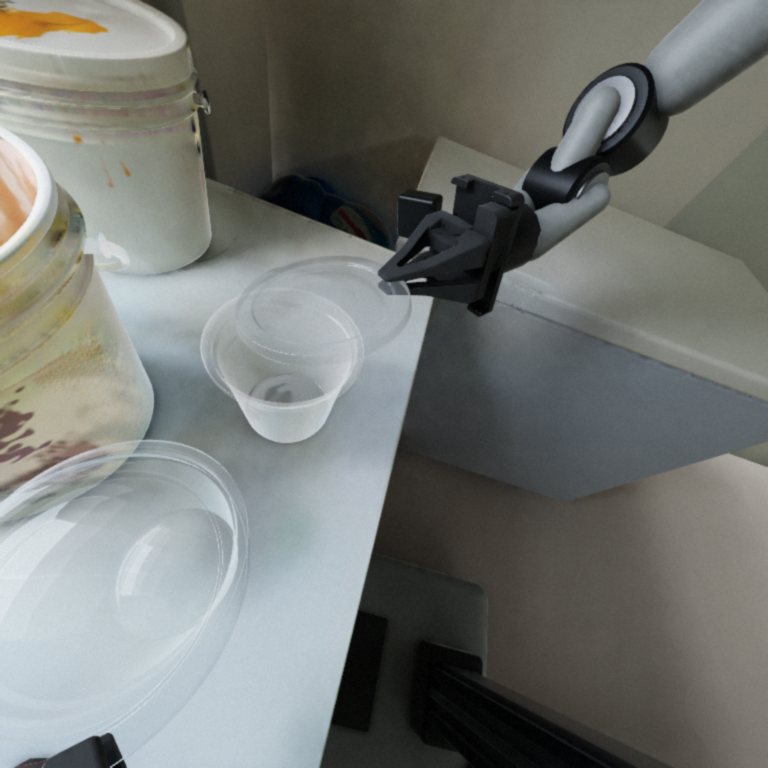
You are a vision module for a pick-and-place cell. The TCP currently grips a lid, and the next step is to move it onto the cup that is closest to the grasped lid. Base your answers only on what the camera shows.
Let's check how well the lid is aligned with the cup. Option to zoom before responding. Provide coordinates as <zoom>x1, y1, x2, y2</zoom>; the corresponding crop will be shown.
<zoom>110, 110, 510, 510</zoom>
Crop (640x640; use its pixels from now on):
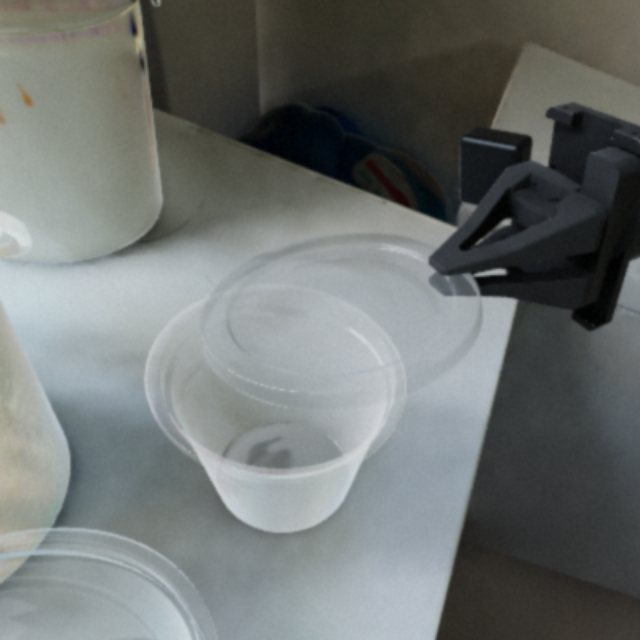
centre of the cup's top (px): (285, 369)
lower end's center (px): (345, 312)
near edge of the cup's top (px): (274, 480)
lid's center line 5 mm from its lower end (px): (343, 302)
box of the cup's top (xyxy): [144, 283, 406, 480]
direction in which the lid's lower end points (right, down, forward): [0.01, 0.66, 0.75]
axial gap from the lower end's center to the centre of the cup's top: 30 mm
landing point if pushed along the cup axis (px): (340, 354)
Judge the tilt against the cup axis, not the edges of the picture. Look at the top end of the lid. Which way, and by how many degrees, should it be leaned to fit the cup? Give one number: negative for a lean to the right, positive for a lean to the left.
-14°
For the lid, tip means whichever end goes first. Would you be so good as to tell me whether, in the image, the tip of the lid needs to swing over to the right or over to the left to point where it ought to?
It needs to swing 14° over to the left.
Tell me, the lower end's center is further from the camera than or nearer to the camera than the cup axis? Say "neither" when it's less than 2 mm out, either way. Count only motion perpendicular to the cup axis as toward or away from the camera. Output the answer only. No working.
further
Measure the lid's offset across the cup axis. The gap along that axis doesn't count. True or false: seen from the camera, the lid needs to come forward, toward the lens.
True
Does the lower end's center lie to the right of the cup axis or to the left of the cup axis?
right
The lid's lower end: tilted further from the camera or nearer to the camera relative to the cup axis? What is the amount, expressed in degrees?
10 deg nearer
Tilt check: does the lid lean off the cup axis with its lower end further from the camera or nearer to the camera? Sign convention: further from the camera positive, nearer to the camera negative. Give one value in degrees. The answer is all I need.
-10
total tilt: 17 deg
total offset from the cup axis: 29 mm
